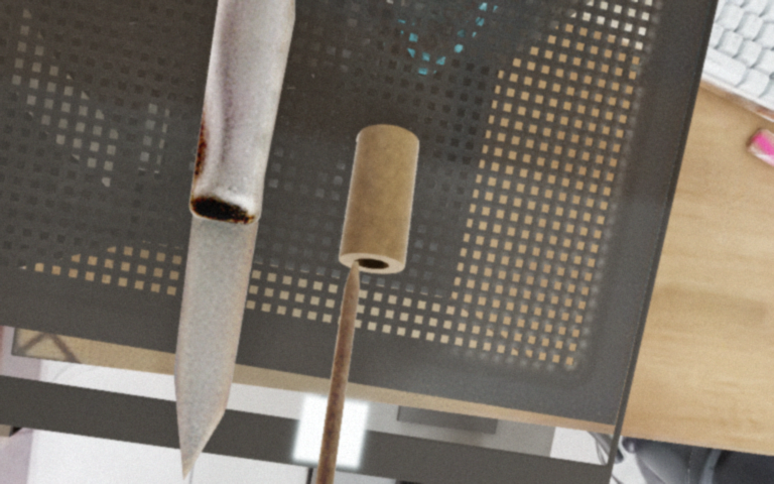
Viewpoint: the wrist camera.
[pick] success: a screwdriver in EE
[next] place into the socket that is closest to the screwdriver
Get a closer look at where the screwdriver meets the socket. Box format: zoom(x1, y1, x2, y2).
zoom(270, 220, 400, 350)
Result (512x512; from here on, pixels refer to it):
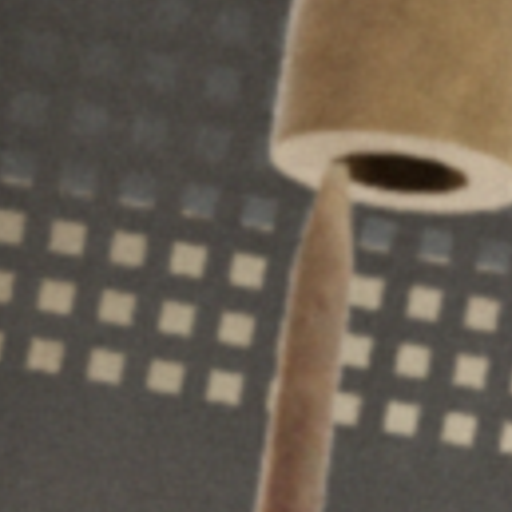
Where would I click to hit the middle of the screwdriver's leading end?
(337, 166)
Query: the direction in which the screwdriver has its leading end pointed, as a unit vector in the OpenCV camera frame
[0.11, -0.89, 0.44]
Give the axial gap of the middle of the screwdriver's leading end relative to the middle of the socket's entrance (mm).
2.1 mm
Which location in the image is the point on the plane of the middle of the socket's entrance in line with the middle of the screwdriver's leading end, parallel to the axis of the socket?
(342, 138)
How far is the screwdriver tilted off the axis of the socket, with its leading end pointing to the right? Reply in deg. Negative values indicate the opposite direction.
0
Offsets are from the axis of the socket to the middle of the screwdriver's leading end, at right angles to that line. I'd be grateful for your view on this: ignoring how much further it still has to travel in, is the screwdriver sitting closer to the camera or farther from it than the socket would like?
closer
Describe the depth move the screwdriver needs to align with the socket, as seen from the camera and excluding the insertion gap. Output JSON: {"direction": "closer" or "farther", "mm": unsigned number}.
{"direction": "farther", "mm": 6.6}
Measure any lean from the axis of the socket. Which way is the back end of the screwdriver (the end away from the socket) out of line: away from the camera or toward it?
Toward it
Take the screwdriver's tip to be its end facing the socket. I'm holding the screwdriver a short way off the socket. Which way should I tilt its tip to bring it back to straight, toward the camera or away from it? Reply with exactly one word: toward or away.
toward
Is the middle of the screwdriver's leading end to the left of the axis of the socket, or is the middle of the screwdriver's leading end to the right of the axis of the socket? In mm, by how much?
left, 4.4 mm
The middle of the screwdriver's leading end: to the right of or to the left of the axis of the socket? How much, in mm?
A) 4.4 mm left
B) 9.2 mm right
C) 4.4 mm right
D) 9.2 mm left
A
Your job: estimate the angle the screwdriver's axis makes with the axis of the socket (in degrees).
7°
